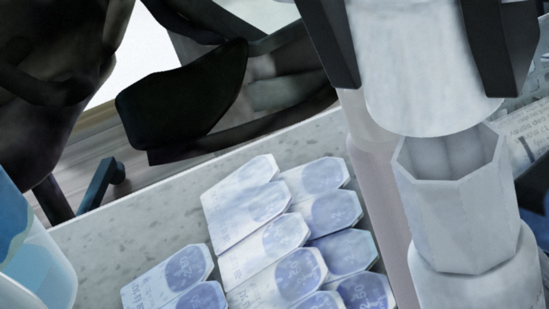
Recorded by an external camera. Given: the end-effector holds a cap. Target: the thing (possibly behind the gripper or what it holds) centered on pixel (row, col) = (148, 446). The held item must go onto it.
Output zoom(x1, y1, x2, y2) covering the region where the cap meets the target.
zoom(269, 0, 549, 280)
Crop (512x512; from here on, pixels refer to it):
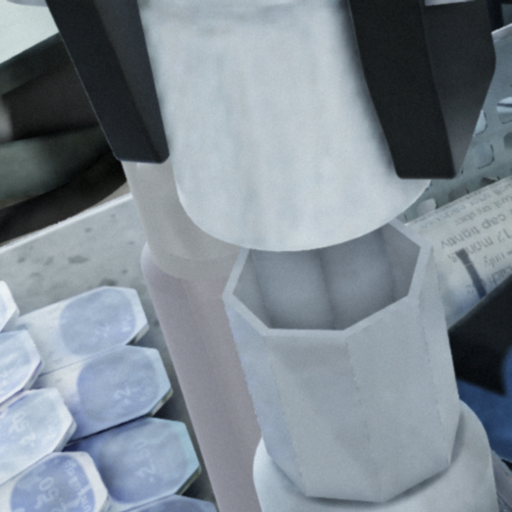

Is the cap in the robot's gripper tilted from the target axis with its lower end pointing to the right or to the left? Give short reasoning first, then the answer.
Lower end at (306, 178)
20 mm back along its center line: (283, 51)
If it were straight, that would be at (277, 52)
The difference has a component of 6.0 px to the right
At about 8.07 px/mm, that's 6.0 / 8.07 = 0.7 mm
Its rear end leans asin(0.7 / 20) = 2° that way, so its lower end points to the left
=> Left

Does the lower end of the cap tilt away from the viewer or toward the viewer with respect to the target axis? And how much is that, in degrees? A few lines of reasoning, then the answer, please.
Lower end at (306, 178)
20 mm back along its center line: (283, 51)
If it were straight, that would be at (277, 52)
The difference has a component of 0.6 px toward the viewer
At about 3.91 px/mm, that's 0.6 / 3.91 = 0.2 mm
Its rear end leans asin(0.2 / 20) = 1° that way, so its lower end points away from the viewer
=> 1 degree away

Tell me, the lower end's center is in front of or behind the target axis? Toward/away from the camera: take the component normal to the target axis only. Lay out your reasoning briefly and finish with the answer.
Lower end at (306, 178), target at (325, 270)
Gap along the axis ≈ 12.2 mm
Pushed straight on, it lands at (322, 248)
Its miss has a component of 22.3 px away from the viewer
Scale that way ≈ 4.43 px/mm
Offset = 22.3 / 4.43 = 5.0 mm
=> Behind
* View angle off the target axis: 52 degrees
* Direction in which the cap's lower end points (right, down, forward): [0.27, 0.76, 0.59]
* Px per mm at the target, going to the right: 7.5
